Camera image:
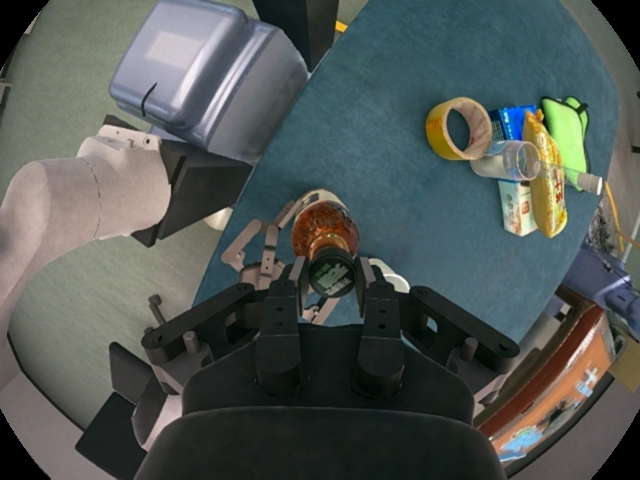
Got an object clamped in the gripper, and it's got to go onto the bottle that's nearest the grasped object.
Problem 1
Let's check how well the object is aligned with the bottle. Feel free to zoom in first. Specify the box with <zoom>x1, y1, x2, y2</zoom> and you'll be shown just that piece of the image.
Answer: <zoom>280, 210, 380, 310</zoom>
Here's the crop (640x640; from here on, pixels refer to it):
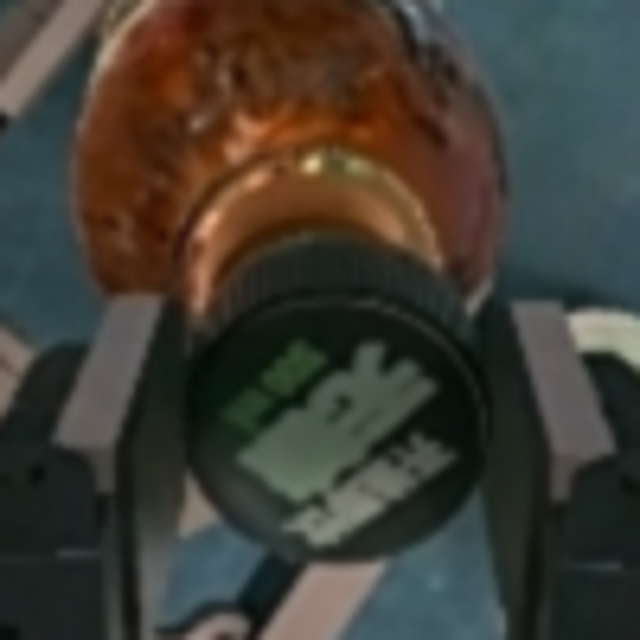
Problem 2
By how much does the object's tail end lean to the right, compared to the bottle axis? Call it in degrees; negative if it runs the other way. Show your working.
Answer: Leading end at (335, 368)
10 mm back along its center line: (333, 408)
If it were straight, that would be at (340, 407)
The difference has a component of 6.7 px to the left
At about 10.06 px/mm, that's 6.7 / 10.06 = 0.7 mm
Its tail end leans asin(0.7 / 10) = 4° that way, so its leading end points to the right
=> -4
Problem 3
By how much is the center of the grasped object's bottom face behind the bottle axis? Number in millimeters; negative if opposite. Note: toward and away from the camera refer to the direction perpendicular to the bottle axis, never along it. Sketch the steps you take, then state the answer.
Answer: Leading end at (335, 368), bottle at (313, 319)
Gap along the axis ≈ 14.3 mm
Pushed straight on, it lands at (328, 320)
Its miss has a component of 3.3 px away from the viewer
Scale that way ≈ 8.2 px/mm
Offset = 3.3 / 8.2 = 0.4 mm
=> +0.4
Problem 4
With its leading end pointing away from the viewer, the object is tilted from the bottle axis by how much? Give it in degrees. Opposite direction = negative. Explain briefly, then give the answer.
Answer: Leading end at (335, 368)
10 mm back along its center line: (333, 408)
If it were straight, that would be at (340, 407)
The difference has a component of 0.6 px away from the viewer
At about 9.14 px/mm, that's 0.6 / 9.14 = 0.1 mm
Its tail end leans asin(0.1 / 10) = 1° that way, so its leading end points toward the viewer
=> -1
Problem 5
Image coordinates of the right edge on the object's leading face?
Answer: (480, 353)
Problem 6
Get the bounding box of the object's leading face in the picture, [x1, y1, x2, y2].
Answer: [190, 231, 480, 496]
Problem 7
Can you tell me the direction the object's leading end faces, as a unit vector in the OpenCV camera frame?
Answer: [0.06, -0.29, 0.95]
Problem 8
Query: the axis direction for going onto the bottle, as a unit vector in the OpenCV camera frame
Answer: [-0.01, -0.28, 0.96]
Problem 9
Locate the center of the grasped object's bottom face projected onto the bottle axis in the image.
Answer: (319, 367)
